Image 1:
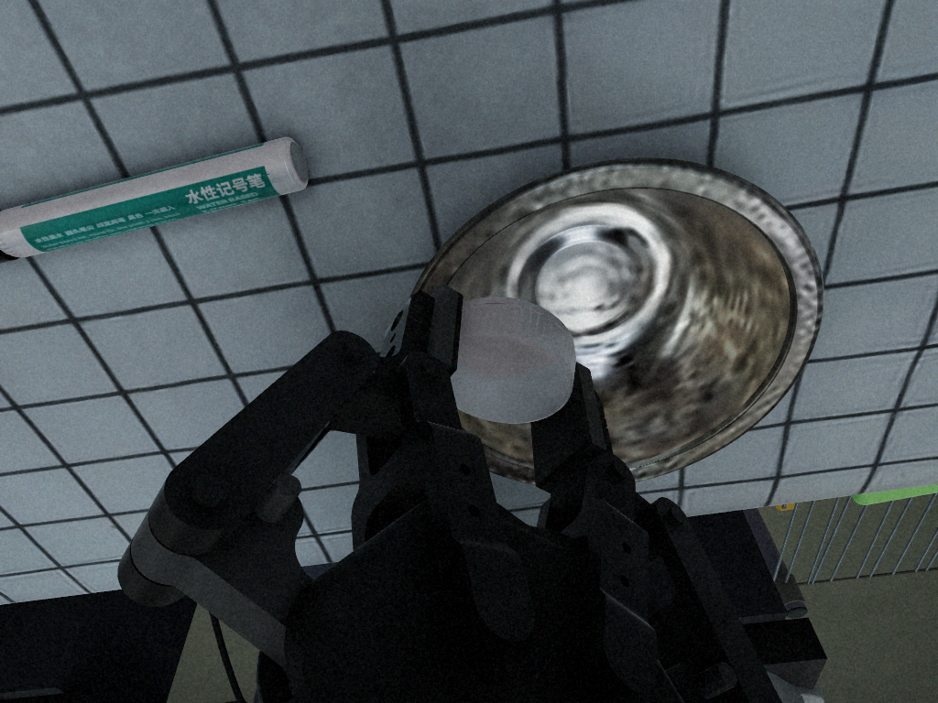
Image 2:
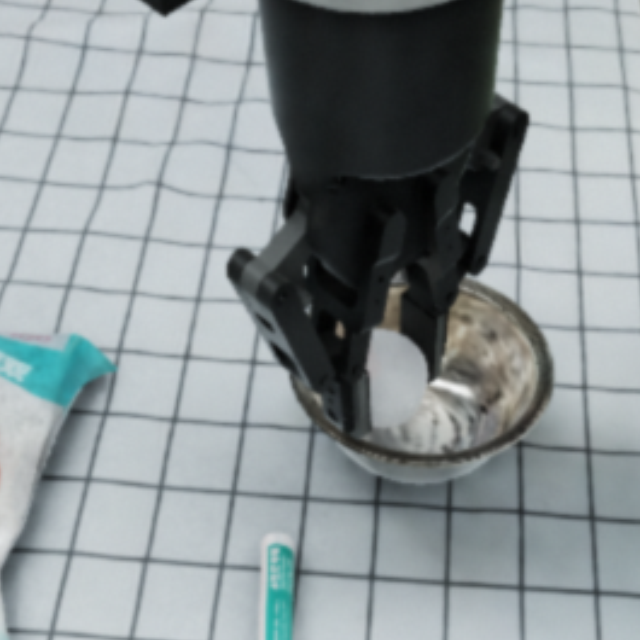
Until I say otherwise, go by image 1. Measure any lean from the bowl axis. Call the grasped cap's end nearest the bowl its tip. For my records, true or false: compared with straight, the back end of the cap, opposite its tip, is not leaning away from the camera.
False

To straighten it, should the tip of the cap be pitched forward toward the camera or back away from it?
The tip should be pitched back away from the camera.

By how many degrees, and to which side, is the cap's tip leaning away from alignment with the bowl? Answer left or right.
15 degrees, right

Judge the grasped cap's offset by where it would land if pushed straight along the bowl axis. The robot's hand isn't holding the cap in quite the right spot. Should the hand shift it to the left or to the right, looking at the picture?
It should shift it to the right.

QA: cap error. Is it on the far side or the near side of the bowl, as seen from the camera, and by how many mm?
Near side, 23.1 mm
